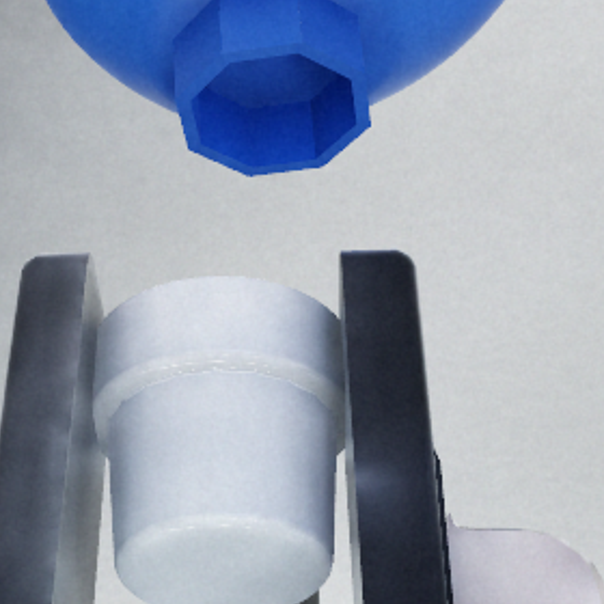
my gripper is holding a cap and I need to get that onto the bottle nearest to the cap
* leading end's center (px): x=220, y=350
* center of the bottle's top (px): x=273, y=113
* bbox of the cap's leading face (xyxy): [90, 272, 349, 419]
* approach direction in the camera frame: [-0.02, -0.79, 0.61]
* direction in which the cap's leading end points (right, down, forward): [-0.01, -0.79, 0.62]
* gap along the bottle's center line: 20.1 mm
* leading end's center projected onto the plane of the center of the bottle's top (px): x=214, y=188
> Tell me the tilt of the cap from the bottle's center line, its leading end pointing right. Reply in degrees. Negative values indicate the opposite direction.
1
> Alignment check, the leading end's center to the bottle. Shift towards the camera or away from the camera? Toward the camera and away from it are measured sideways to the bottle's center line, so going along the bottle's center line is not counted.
towards
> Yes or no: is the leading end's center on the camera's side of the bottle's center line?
no
